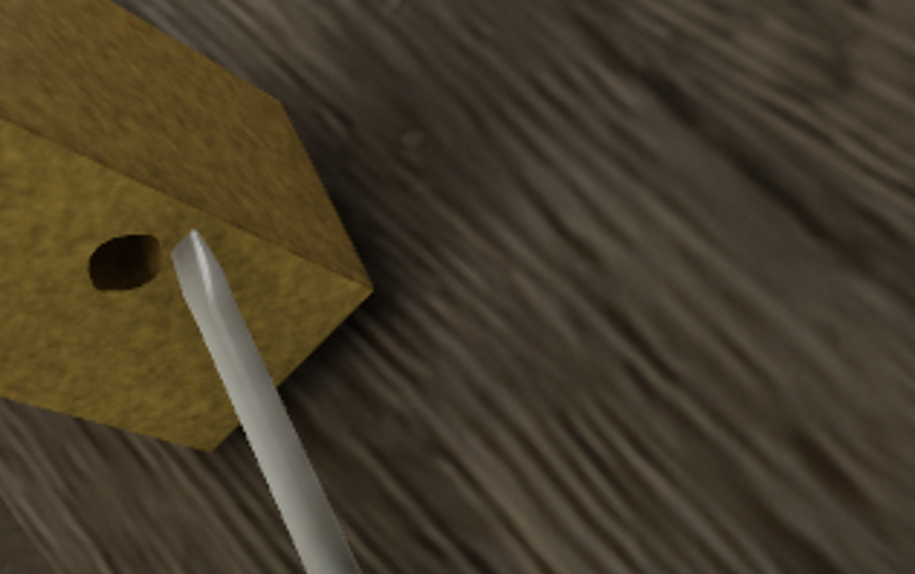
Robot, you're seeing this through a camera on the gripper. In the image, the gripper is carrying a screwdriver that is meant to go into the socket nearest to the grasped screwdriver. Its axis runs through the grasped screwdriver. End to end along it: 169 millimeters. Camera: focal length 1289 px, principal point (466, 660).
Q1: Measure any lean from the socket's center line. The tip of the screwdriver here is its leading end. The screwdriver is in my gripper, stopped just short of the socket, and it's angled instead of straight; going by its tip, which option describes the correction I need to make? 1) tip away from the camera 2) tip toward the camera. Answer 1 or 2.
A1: 2

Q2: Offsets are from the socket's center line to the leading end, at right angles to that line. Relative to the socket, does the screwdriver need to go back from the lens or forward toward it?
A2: Back from the lens, 4 mm.

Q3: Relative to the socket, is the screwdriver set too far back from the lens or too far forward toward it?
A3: Too far forward toward the lens, 4 mm.
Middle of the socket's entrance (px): (126, 263)
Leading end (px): (184, 242)
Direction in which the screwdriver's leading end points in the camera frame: [-0.40, -0.80, 0.45]
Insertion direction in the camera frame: [-0.40, -0.84, 0.36]
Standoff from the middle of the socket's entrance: 4 mm
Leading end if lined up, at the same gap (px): (135, 287)
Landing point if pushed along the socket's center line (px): (174, 218)
